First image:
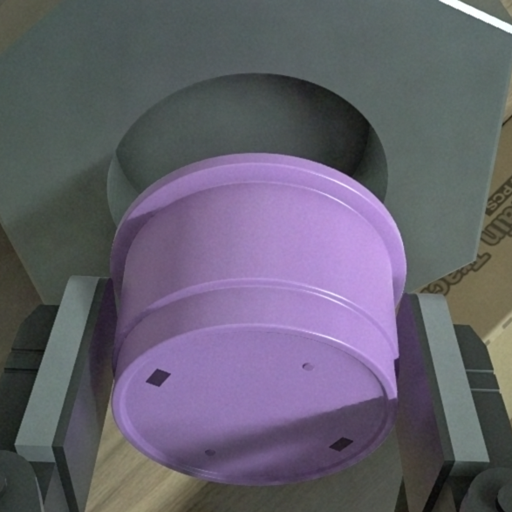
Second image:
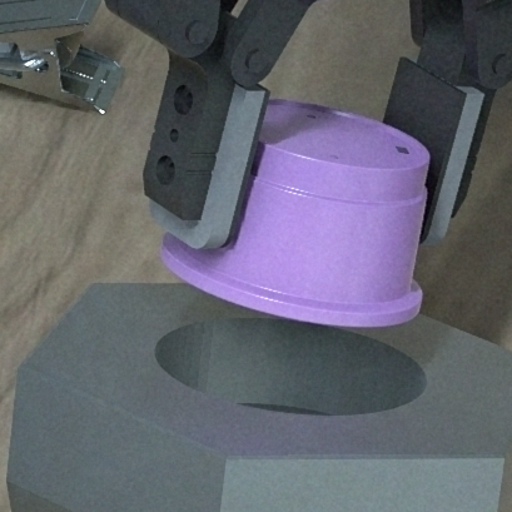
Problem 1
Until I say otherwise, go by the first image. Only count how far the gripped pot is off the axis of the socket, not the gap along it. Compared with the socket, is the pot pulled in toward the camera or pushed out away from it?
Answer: Pushed out
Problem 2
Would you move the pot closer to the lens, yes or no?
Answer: Yes
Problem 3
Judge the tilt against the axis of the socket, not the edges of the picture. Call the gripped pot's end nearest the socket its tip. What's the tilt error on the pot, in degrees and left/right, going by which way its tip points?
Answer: 6° right
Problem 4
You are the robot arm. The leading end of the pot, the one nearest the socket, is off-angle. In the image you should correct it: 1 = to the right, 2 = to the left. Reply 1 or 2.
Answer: 2
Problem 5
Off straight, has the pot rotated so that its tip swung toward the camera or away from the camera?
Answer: Away from the camera
